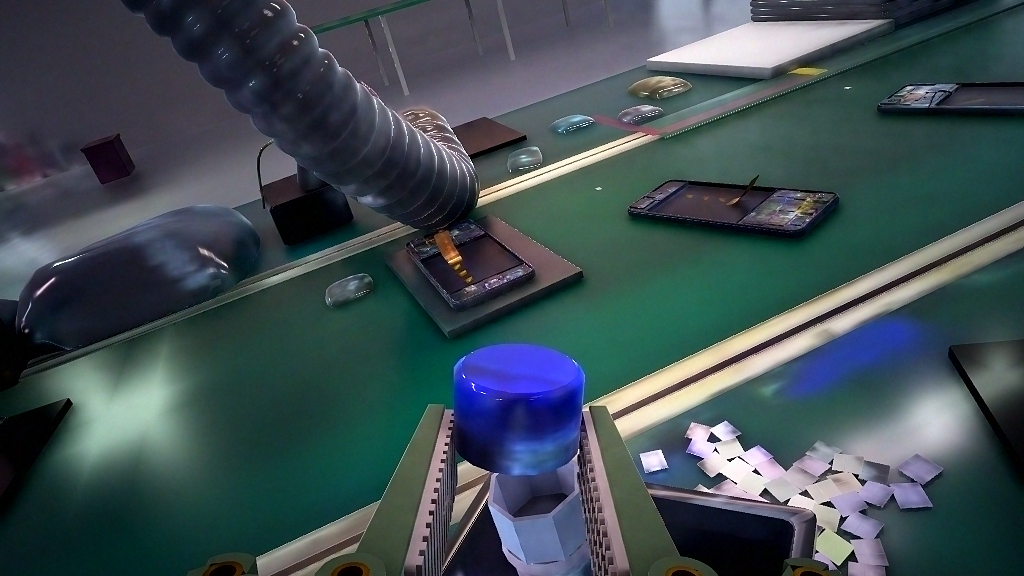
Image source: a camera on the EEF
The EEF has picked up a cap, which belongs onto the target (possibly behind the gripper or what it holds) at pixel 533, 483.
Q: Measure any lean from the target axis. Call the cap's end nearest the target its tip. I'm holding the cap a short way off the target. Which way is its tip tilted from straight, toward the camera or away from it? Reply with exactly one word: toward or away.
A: toward

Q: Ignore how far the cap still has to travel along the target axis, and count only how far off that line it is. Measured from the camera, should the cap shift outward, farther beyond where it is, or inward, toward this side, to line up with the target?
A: Outward

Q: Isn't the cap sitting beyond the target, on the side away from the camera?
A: No

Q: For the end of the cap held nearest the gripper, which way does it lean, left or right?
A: right
